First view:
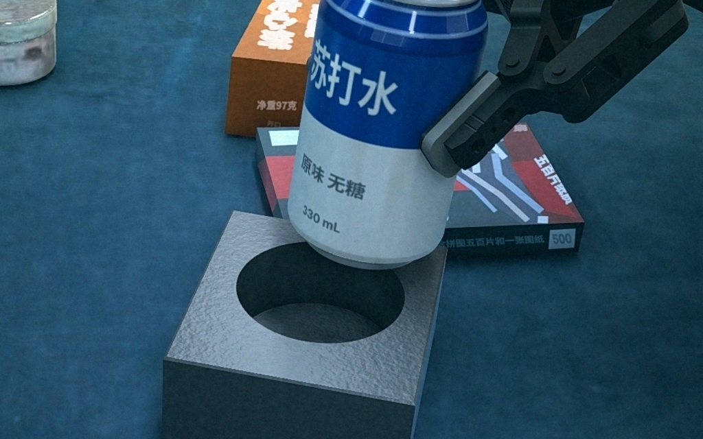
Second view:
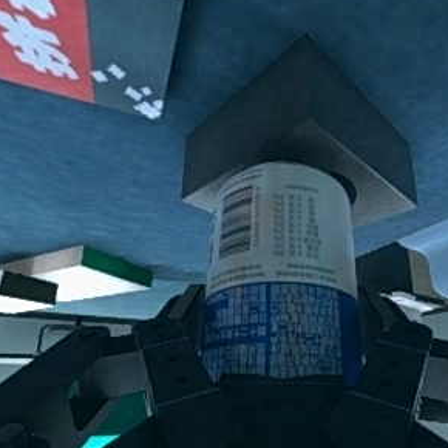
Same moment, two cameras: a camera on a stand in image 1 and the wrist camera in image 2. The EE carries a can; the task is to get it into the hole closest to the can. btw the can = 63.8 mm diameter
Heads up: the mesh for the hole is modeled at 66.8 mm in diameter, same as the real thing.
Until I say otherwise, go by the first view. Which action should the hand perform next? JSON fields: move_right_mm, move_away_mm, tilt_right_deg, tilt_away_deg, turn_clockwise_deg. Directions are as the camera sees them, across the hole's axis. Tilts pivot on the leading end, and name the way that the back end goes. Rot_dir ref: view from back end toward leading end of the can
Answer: {"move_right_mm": -14.2, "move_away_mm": -23.5, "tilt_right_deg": -4, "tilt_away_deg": -4, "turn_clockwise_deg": 0}
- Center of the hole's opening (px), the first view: (320, 289)
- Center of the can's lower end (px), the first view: (362, 238)
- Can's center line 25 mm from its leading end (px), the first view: (372, 184)
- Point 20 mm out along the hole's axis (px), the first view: (324, 248)
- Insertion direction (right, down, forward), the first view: [-0.09, 0.83, 0.55]
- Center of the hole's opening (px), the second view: (296, 200)
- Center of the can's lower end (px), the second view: (281, 194)
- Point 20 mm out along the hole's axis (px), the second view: (297, 233)
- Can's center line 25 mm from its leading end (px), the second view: (281, 239)
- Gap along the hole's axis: 11 mm
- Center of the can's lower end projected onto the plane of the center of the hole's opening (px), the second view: (281, 175)
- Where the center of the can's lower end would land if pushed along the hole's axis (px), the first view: (359, 259)
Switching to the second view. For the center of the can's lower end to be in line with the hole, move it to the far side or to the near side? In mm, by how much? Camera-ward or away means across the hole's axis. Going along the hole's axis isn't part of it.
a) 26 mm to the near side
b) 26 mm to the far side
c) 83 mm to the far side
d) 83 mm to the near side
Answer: b
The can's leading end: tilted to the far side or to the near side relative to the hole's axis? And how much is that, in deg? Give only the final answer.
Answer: Far side, 6°
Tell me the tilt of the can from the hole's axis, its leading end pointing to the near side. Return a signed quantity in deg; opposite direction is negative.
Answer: -6
